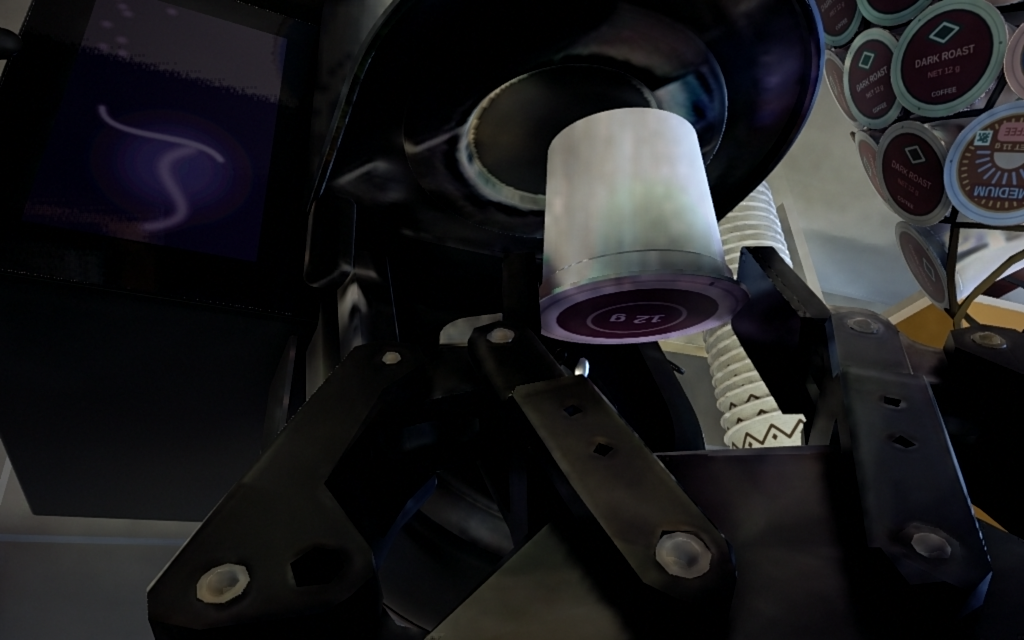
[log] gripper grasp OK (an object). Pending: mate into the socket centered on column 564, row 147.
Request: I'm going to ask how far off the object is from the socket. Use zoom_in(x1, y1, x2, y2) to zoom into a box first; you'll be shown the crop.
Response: zoom_in(260, 0, 860, 600)
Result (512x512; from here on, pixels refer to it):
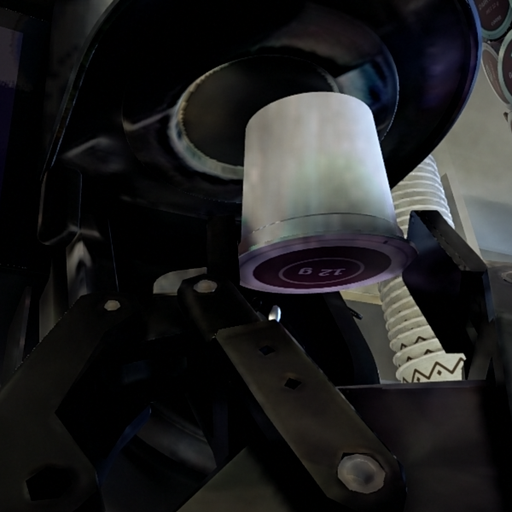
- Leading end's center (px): [308, 126]
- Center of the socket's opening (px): [259, 125]
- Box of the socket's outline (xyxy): [172, 56, 347, 179]
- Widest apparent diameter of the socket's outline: 177 px
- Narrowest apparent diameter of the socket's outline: 121 px
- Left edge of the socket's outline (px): [174, 141]
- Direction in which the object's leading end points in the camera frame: [-0.04, -0.95, 0.30]
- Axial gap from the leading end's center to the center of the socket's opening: 8.3 mm
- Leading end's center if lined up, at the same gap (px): [262, 146]
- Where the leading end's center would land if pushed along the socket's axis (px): [304, 105]
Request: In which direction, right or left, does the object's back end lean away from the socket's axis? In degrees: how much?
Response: Left, 4°
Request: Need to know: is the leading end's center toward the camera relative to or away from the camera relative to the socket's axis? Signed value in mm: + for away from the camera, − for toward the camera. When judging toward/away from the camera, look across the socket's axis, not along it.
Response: -5.2
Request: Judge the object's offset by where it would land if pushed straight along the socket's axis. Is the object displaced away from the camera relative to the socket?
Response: No
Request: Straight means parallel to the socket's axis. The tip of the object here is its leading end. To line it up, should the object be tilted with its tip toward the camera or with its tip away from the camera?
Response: Tilt it 11° with its tip away from the camera.
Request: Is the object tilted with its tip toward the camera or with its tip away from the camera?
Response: It's tilted 11° with its tip toward the camera.
